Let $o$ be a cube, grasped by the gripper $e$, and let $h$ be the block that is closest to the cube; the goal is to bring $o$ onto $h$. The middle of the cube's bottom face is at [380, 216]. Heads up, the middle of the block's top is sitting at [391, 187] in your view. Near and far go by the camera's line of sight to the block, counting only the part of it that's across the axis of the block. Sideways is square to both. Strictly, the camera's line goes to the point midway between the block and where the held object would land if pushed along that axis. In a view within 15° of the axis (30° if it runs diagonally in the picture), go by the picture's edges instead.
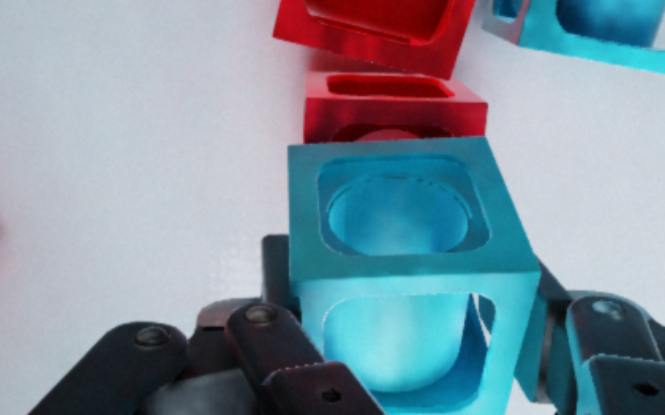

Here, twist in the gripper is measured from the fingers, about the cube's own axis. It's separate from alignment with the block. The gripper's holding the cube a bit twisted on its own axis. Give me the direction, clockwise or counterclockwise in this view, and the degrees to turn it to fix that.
Clockwise, 2°
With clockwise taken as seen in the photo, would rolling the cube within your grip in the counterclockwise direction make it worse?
Yes
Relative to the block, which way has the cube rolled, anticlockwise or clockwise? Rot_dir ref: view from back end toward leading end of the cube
Anticlockwise
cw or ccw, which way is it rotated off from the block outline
ccw
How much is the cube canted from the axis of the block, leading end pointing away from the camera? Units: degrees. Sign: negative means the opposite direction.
-19
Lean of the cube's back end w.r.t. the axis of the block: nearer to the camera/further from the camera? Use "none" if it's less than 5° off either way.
Further
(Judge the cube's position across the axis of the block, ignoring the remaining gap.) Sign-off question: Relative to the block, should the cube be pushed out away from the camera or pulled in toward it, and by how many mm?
In toward the camera, 2.7 mm
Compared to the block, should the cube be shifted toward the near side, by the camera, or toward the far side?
Toward the near side, 2.7 mm.
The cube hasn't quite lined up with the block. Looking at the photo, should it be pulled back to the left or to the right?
It should be pulled back to the right.
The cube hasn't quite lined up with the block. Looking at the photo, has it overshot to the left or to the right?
It has overshot to the left.
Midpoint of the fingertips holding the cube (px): [384, 266]
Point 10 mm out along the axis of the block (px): [396, 199]
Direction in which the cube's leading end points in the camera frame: [0.00, -0.60, 0.80]
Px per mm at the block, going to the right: 4.0
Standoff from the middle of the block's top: 10.8 mm
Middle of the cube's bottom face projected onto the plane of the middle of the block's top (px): [376, 202]
